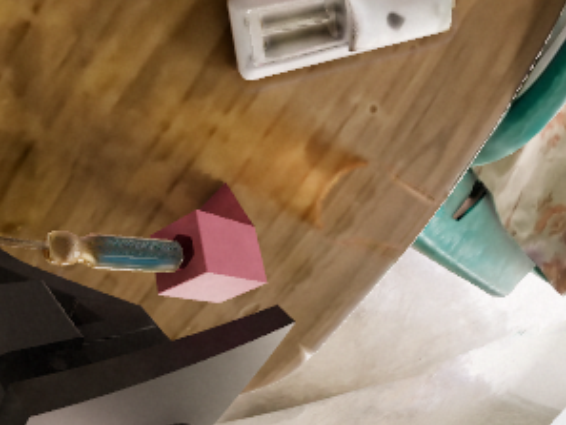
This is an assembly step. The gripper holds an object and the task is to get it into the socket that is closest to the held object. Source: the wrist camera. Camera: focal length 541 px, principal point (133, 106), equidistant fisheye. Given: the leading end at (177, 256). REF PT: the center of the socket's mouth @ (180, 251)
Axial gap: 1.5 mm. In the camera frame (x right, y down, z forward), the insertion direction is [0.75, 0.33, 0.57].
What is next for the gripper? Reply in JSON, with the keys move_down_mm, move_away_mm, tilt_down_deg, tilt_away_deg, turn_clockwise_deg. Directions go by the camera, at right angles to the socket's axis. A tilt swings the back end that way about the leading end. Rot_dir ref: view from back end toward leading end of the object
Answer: {"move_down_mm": -2.1, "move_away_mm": 0.5, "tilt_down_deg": -7, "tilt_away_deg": -7, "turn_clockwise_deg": 0}
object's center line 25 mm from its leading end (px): (123, 253)
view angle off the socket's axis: 46 degrees
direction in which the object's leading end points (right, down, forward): [0.85, 0.20, 0.49]
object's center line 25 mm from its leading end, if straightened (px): (129, 246)
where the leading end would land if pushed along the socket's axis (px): (179, 257)
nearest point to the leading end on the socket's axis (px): (177, 251)
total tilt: 10 degrees
